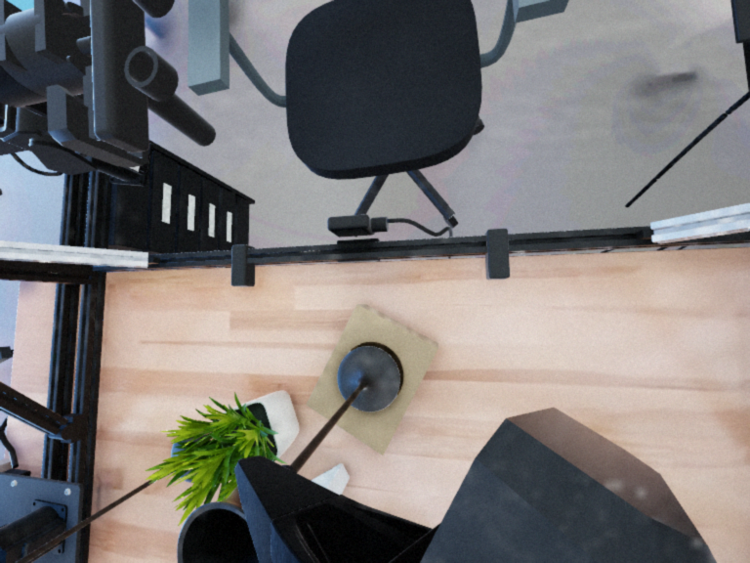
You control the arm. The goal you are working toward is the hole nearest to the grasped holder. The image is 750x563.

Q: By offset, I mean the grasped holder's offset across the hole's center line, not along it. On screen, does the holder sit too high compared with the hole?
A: No
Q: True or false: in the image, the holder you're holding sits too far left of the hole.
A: True
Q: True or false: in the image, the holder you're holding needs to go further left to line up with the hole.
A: False
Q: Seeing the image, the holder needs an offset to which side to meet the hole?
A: The right
